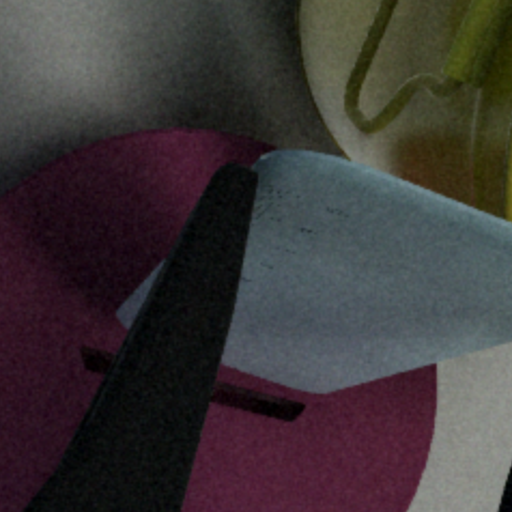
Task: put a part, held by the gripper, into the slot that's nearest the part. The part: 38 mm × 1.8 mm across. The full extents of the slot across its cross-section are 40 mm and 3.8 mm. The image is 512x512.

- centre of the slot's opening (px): (193, 386)
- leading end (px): (218, 359)
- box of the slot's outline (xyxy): [75, 344, 304, 425]
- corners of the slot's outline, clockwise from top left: (81, 344), (304, 404), (299, 425), (75, 366)
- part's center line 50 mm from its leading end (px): (289, 322)
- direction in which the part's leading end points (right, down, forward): [-0.32, 0.14, 0.94]
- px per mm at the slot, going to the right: 5.8
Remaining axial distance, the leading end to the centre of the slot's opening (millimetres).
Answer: Hard to tell from nearly end-on: about 0 to 16 mm. A side view would help.
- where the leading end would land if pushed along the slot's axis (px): (210, 360)
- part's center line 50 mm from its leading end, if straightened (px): (294, 347)
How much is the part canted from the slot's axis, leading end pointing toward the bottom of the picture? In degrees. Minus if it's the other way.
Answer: 4
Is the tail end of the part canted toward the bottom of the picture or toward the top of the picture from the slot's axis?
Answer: up
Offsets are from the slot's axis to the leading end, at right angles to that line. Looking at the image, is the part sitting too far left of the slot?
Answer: No
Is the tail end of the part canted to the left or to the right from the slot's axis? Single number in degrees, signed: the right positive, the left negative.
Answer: -1
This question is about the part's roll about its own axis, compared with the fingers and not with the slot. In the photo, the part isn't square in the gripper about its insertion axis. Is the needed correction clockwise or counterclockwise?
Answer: Counterclockwise
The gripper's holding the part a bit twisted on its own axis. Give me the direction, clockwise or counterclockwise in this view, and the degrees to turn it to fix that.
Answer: Counterclockwise, 2°
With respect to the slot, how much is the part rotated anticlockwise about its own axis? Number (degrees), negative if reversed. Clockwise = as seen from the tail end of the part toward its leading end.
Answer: -4
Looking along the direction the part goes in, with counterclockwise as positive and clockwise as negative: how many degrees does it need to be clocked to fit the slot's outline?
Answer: 4°
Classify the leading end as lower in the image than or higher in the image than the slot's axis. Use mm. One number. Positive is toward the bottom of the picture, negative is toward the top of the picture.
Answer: -4.5
